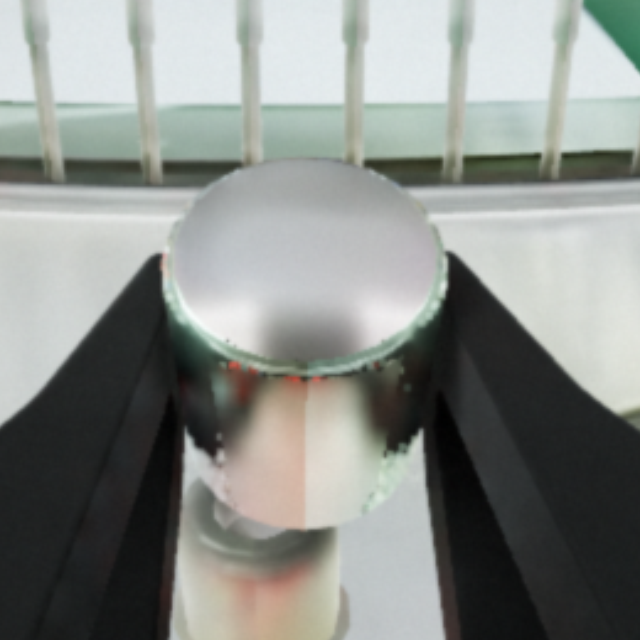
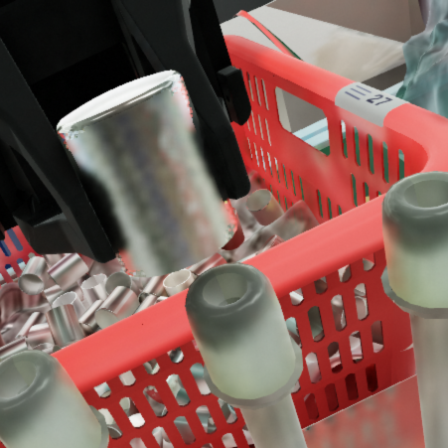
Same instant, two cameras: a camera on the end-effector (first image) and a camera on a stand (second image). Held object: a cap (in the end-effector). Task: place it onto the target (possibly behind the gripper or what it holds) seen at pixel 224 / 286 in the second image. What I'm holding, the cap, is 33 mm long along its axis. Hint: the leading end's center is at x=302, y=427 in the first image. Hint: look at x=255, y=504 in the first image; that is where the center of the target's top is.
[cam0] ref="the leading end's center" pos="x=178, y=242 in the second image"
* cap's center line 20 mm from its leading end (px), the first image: x=303, y=329
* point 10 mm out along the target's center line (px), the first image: x=253, y=454
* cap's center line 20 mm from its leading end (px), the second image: x=140, y=155
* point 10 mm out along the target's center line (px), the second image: x=211, y=252
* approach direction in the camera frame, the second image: [0.36, 0.77, 0.53]
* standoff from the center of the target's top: 15.5 mm
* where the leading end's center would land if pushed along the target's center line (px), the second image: x=199, y=296
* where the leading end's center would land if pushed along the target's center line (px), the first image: x=302, y=507

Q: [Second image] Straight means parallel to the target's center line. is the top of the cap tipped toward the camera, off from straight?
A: no

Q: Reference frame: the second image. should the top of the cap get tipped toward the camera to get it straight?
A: yes

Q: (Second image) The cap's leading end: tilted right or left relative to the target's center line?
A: right

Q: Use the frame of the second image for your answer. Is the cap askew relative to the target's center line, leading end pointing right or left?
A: right

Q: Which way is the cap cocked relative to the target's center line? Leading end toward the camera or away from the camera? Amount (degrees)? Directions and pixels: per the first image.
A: 12 degrees away
